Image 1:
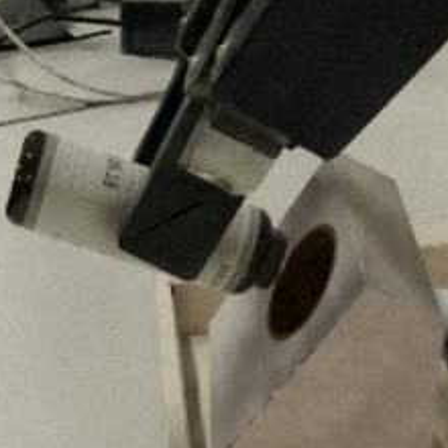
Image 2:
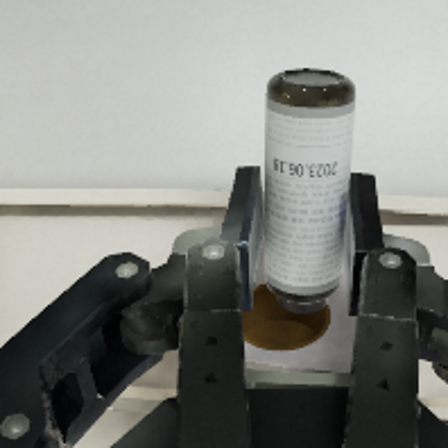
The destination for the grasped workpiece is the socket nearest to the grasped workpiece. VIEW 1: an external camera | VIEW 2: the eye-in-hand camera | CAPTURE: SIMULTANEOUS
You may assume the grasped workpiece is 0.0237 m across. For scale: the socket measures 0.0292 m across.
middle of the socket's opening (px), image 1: (300, 282)
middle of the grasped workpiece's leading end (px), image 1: (273, 260)
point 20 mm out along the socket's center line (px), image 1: (233, 253)
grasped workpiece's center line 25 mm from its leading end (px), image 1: (185, 231)
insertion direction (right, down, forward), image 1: [0.89, 0.33, 0.31]
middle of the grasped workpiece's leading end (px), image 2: (302, 298)
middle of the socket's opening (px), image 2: (280, 314)
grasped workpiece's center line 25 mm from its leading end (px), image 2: (305, 226)
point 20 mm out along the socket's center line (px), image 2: (280, 264)
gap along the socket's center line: 0.70 cm
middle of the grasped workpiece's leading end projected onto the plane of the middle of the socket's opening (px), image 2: (301, 315)
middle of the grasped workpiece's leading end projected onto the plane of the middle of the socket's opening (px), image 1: (295, 270)
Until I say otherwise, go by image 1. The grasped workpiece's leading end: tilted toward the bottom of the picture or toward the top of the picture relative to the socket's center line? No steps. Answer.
up
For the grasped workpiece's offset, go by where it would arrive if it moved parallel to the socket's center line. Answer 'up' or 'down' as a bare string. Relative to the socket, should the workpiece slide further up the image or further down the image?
down
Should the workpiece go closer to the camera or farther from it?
Closer
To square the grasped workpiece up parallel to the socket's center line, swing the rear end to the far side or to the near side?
near side
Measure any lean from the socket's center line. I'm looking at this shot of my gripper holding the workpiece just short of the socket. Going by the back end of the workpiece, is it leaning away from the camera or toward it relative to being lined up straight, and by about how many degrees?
Away from the camera, 2.0°
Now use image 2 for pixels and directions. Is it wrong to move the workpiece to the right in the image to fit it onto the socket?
Yes
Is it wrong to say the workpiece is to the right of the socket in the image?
No
